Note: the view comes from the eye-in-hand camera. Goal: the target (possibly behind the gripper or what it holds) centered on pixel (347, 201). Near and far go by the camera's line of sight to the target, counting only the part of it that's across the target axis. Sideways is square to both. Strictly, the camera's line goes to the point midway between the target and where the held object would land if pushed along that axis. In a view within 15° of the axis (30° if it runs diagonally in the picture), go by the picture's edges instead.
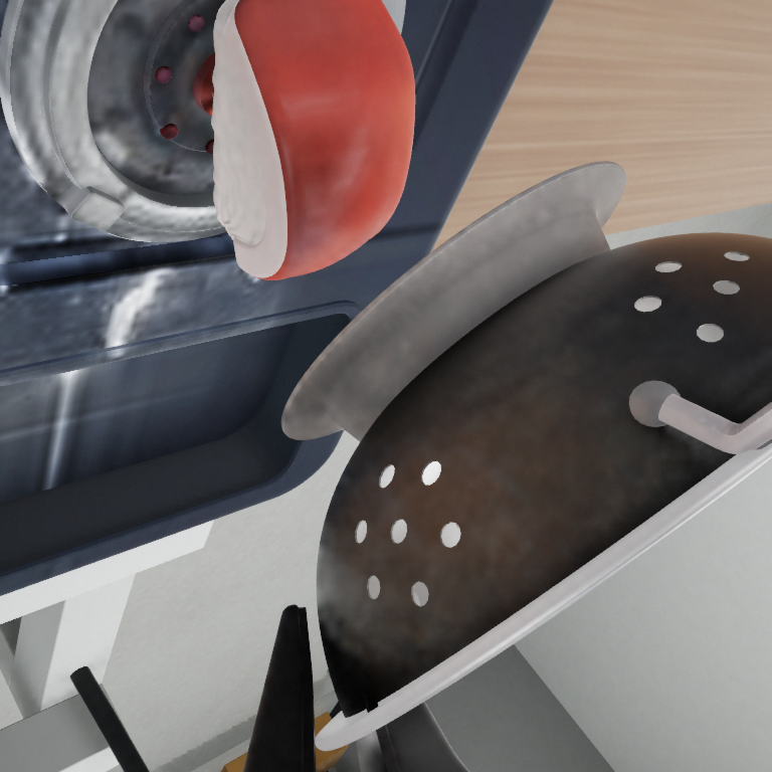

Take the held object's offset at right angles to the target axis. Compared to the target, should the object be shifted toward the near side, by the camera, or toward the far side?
Toward the far side, 9 mm.
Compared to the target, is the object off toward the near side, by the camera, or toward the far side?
Toward the near side, 9 mm.
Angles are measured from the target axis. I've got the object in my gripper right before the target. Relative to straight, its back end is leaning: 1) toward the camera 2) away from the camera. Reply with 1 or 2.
2
